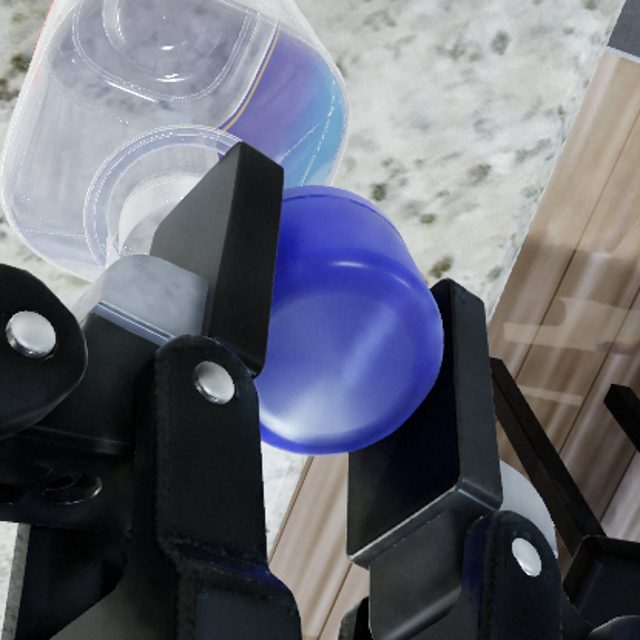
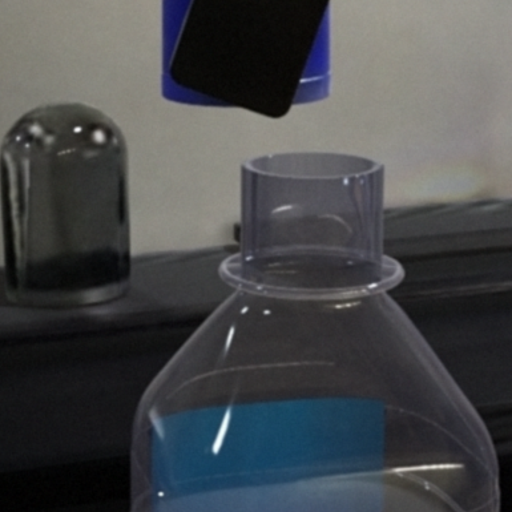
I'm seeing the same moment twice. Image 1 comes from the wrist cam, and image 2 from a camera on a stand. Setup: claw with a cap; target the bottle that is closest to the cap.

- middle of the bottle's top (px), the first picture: [191, 267]
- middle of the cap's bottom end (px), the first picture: [306, 282]
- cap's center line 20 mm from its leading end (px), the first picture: [330, 351]
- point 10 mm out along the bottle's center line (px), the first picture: [194, 297]
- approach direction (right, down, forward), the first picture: [-0.20, -0.35, 0.91]
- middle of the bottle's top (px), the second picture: [312, 164]
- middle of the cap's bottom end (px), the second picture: [245, 95]
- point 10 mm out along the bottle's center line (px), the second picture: [312, 108]
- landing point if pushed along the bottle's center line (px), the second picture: [245, 152]
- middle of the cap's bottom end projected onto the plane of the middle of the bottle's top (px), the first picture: [296, 251]

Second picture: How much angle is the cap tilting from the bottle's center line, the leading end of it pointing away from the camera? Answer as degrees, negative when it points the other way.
0
